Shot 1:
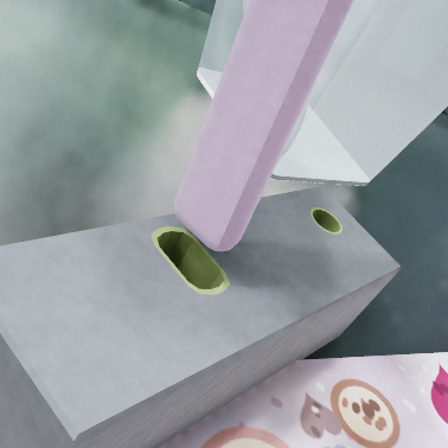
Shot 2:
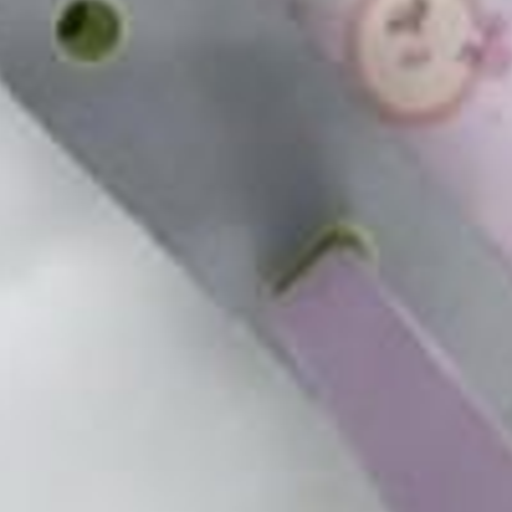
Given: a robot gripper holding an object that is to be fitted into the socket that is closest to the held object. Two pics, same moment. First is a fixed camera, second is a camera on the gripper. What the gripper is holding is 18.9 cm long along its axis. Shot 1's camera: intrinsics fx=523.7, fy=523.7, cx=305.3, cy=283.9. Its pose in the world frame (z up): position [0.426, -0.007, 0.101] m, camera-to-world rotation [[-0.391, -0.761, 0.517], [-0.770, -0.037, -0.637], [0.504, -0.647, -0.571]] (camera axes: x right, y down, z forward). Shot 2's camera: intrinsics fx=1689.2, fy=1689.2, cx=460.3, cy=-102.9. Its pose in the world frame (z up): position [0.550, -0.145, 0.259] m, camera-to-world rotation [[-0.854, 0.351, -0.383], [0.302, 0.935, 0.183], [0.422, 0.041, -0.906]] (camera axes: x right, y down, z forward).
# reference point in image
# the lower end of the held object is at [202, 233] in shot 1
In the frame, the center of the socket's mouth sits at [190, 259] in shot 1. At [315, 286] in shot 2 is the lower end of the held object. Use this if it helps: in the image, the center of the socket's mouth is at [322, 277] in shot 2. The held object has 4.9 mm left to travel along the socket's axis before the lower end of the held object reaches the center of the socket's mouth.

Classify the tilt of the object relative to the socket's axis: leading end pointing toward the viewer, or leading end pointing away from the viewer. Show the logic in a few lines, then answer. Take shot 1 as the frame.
If it were straight, the object would be seen about 54° from end-on
It's seen about 59° from end-on
Its rear end leans 59 - 54 = 5° away from the viewer, so its leading end points toward the viewer
Answer: Toward
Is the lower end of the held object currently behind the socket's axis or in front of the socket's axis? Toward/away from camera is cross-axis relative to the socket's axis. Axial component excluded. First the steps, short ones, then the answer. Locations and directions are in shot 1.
Shot 1: leading end at [202, 233], socket at [190, 259]
Shot 2: leading end at [315, 286], socket at [322, 277]
Let g be the gap along the axis, d the offset away from shot 1's camera, and s the offset to the right in shot 1
s ≈ -0.5 mm
In shot 1 it looks 5.5 mm out along the axis: 0.77 g + 0.64 d = 5.5
In shot 2 it looks -0.1 mm out along the axis: 0.42 g - 0.84 d - 0.33 s = -0.1
Solving: g = 4.9 mm, d = 2.7 mm
Answer: Behind
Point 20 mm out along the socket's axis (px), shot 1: [233, 183]
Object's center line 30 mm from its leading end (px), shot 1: [260, 92]
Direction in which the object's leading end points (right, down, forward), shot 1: [-0.43, 0.74, 0.51]
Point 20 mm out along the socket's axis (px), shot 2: [374, 314]
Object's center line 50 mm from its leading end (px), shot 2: [417, 431]
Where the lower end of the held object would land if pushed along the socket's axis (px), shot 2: [304, 277]
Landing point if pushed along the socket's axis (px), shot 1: [192, 250]
